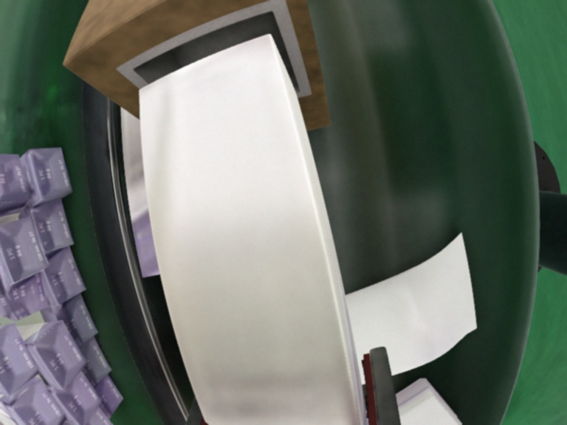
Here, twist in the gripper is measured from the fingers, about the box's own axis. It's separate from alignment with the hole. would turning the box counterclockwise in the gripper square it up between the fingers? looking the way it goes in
yes
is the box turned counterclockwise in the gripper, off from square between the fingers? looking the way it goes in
no
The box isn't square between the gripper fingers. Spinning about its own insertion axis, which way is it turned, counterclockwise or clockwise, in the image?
clockwise
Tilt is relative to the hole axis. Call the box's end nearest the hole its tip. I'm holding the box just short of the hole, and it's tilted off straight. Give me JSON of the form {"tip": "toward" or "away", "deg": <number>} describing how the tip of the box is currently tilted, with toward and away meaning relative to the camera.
{"tip": "toward", "deg": 7}
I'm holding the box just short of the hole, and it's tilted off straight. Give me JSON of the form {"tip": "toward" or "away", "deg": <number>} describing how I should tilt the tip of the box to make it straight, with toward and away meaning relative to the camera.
{"tip": "away", "deg": 7}
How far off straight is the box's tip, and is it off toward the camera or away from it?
7°, toward the camera
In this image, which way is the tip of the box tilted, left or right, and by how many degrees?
Left, 3 degrees
